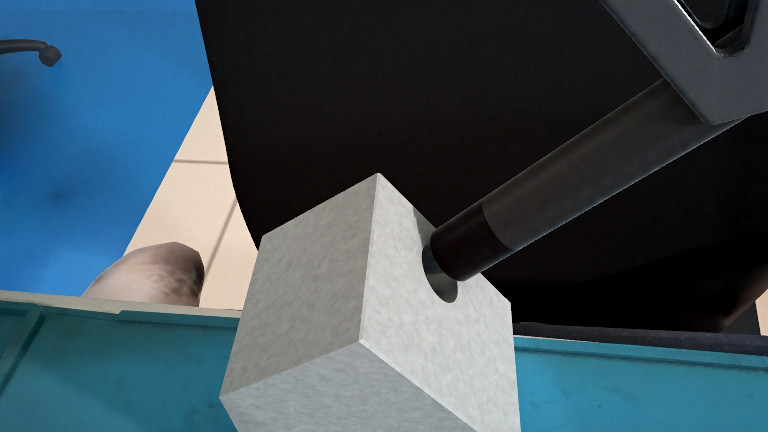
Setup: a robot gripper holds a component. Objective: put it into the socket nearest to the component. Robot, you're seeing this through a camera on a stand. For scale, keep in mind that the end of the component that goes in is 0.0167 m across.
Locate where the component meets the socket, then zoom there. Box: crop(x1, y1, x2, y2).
crop(360, 90, 680, 410)
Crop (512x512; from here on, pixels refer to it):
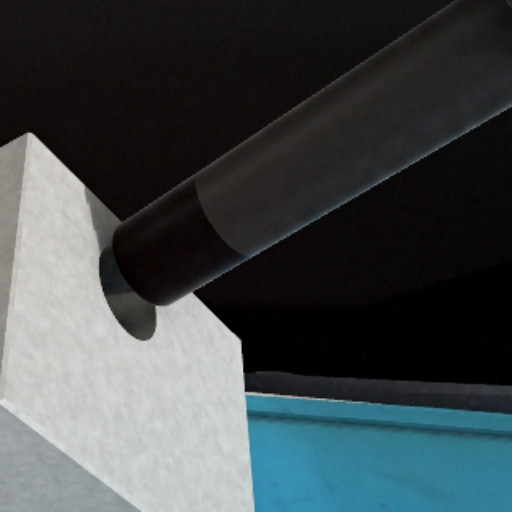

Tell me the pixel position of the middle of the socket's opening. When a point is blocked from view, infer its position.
(128, 292)

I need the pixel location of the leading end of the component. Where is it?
(140, 266)

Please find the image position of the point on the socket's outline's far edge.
(147, 283)

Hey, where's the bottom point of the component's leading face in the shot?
(165, 308)

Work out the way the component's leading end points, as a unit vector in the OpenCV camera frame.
[-0.70, 0.50, 0.51]

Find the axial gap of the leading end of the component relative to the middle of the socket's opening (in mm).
2.8 mm

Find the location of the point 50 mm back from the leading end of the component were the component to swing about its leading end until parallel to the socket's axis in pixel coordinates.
(412, 146)

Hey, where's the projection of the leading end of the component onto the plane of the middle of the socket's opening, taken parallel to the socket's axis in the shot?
(127, 272)

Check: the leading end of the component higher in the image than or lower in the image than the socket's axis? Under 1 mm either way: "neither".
Higher

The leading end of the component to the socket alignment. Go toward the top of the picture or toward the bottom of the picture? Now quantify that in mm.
Down, 3.3 mm

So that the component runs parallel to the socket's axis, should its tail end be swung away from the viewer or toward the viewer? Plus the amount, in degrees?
Away, 3°

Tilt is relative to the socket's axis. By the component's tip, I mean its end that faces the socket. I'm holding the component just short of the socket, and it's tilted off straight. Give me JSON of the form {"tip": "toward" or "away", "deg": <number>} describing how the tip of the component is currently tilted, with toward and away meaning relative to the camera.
{"tip": "away", "deg": 3}

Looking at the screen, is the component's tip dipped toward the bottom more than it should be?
Yes

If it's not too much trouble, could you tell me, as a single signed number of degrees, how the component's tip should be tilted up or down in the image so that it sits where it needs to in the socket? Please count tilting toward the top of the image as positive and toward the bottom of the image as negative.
+7°

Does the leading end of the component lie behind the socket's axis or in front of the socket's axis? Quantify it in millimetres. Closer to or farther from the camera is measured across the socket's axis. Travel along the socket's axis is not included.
Behind, 3.1 mm

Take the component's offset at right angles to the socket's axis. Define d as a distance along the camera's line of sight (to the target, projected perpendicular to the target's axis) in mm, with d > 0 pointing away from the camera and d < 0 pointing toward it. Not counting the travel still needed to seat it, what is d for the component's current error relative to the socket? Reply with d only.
3.1
